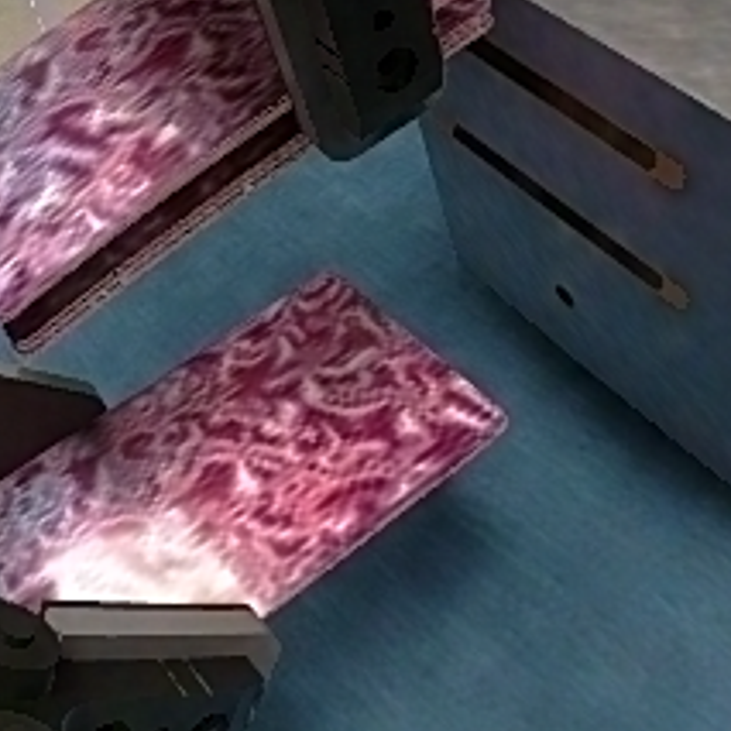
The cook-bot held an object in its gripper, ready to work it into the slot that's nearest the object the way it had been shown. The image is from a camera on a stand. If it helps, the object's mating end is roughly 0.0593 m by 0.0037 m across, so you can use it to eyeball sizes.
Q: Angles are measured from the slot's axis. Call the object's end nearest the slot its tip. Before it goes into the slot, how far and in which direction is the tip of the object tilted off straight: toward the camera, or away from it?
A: 8° away from the camera
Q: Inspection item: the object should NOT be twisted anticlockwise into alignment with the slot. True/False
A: True
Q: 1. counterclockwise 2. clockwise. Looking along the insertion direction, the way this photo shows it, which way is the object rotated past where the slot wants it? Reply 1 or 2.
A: 1
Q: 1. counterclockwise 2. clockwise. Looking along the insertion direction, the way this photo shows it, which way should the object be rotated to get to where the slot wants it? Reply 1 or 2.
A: 2
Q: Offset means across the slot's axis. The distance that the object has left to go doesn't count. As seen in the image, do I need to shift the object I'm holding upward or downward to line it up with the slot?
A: upward
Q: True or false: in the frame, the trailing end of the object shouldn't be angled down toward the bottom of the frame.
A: False
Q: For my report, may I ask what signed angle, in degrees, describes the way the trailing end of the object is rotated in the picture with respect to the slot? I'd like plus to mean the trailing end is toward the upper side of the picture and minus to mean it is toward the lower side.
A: +5°
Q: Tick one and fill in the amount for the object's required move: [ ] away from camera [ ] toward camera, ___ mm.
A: Toward camera, 8.2 mm
